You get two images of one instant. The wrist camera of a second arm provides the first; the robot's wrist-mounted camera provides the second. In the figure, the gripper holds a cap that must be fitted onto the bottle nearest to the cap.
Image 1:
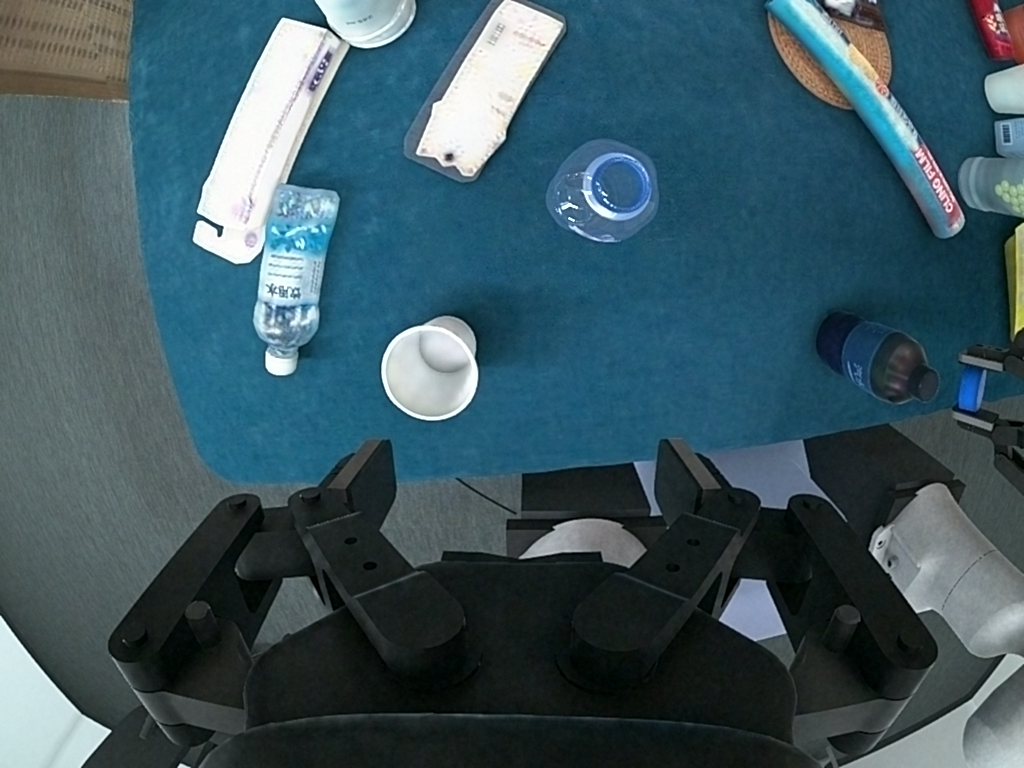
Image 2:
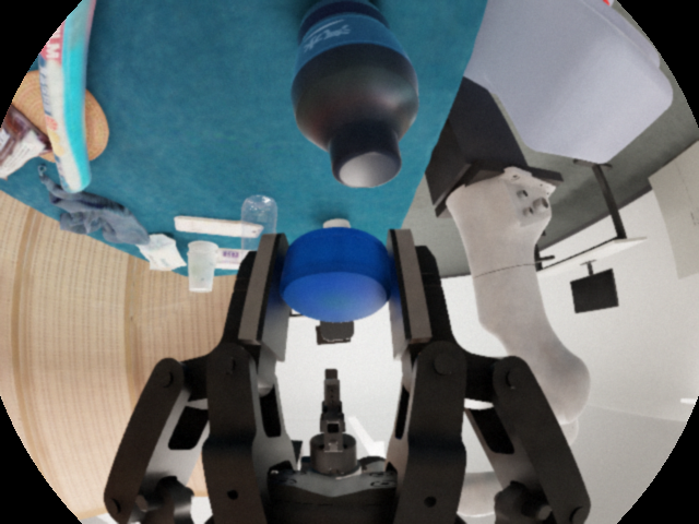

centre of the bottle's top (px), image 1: (930, 386)
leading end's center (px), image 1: (964, 384)
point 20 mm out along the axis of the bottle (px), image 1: (946, 396)
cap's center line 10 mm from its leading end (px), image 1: (976, 387)
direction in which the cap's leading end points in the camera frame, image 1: [-0.38, -0.21, 0.90]
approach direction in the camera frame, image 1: [0.03, -0.35, 0.94]
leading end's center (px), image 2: (337, 262)
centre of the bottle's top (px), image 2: (367, 172)
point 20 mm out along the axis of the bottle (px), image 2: (374, 217)
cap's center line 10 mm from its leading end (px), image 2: (336, 287)
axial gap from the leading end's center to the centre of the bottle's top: 35.5 mm
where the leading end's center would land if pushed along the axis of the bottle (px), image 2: (329, 173)
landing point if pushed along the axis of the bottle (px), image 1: (934, 368)
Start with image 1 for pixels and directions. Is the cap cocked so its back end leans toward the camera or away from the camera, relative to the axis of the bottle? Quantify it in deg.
22° away
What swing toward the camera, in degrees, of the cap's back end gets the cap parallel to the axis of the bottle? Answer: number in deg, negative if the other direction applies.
+22
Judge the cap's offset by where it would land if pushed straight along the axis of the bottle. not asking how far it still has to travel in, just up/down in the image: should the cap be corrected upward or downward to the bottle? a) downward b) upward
a
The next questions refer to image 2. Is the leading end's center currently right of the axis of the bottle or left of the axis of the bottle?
left
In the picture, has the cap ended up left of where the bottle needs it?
Yes
